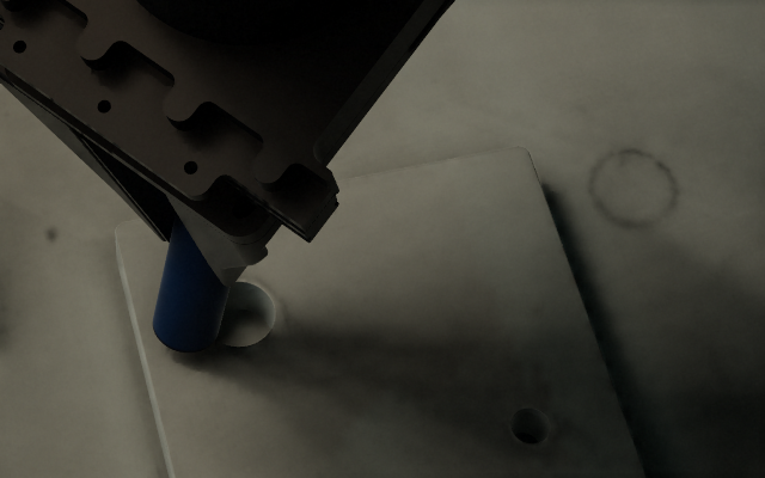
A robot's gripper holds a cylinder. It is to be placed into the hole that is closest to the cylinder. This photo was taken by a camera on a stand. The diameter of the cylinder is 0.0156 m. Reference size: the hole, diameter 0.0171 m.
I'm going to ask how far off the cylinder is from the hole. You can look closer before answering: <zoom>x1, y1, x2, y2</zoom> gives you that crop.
<zoom>30, 158, 350, 478</zoom>
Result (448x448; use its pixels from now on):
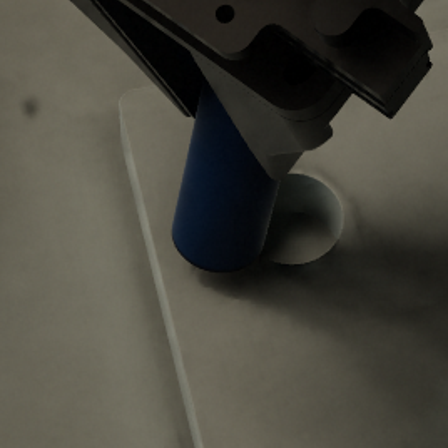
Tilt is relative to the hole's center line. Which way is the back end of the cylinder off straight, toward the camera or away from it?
Away from the camera, by 8°.
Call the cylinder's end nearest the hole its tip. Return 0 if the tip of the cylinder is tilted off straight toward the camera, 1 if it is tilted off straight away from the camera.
0
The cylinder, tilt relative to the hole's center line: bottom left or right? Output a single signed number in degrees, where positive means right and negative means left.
-8
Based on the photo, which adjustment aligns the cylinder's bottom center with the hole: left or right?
right
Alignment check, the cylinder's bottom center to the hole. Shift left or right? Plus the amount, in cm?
1.24 cm right
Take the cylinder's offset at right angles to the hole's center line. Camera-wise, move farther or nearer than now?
Farther
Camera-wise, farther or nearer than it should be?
Nearer
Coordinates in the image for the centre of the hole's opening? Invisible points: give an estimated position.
(291, 218)
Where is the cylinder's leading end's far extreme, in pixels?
(217, 198)
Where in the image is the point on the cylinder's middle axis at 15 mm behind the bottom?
(230, 182)
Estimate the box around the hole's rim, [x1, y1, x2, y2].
[240, 173, 342, 263]
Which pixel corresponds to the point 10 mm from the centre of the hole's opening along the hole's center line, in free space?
(292, 190)
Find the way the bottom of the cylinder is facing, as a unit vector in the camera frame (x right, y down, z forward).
[-0.21, 0.61, 0.76]
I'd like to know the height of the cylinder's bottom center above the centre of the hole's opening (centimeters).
0.34
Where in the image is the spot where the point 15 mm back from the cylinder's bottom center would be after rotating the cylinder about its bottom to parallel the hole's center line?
(217, 193)
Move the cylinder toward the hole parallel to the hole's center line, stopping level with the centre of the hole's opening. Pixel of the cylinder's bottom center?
(217, 245)
